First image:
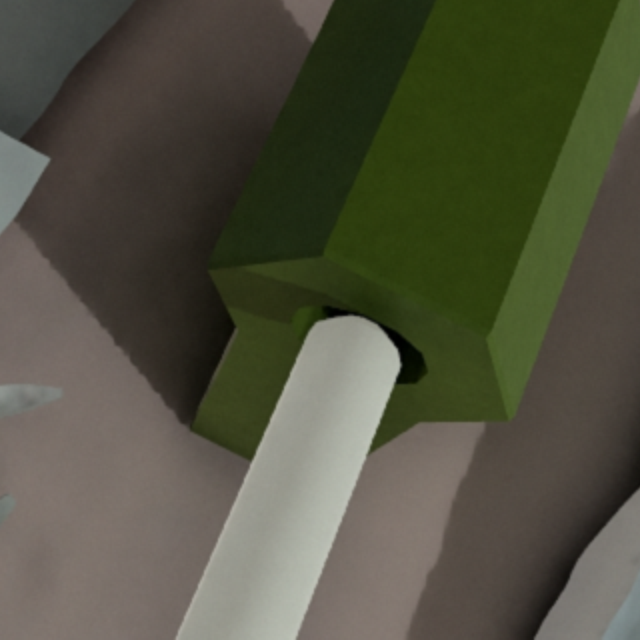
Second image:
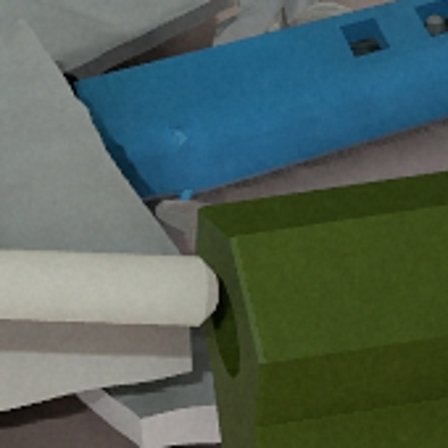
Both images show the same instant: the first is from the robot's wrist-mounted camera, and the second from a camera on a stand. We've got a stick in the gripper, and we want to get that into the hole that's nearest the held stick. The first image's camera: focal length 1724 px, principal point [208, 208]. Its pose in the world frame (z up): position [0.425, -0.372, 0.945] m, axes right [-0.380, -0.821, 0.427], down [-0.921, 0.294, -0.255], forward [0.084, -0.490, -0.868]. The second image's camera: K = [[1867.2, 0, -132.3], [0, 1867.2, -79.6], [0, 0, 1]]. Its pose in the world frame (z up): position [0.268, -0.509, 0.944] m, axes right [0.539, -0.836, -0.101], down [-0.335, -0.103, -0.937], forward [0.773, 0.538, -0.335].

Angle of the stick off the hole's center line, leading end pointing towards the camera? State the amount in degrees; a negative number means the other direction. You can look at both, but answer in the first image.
-10
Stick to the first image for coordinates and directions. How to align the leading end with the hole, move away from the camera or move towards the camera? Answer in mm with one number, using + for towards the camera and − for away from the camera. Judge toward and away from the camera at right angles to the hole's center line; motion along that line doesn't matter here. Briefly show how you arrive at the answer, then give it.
The first image: leading end at [360, 333], hole at [358, 346]
The second image: leading end at [213, 291], hole at [224, 325]
Let g be the gap along the axis, d the offset away from the first image's camera, and s the offset to the right in the first image
s ≈ -0.2 mm
In the first image it looks -0.9 mm out along the axis: 0.92 g + 0.4 d = -0.9
In the second image it looks -3.5 mm across the axis (down is positive): 0.98 d + 0.18 s = -3.5
Solving: g = 0.6 mm, d = -3.5 mm
Answer: -3.5
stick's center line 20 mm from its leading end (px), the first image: [264, 569]
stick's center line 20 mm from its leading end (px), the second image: [21, 284]
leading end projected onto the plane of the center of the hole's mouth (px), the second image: [218, 290]
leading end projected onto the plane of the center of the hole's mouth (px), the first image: [363, 326]
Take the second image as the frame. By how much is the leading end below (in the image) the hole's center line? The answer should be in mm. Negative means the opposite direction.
-3.5
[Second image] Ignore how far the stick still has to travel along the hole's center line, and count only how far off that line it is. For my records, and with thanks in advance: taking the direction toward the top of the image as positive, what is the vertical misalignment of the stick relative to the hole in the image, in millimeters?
+3.5 mm
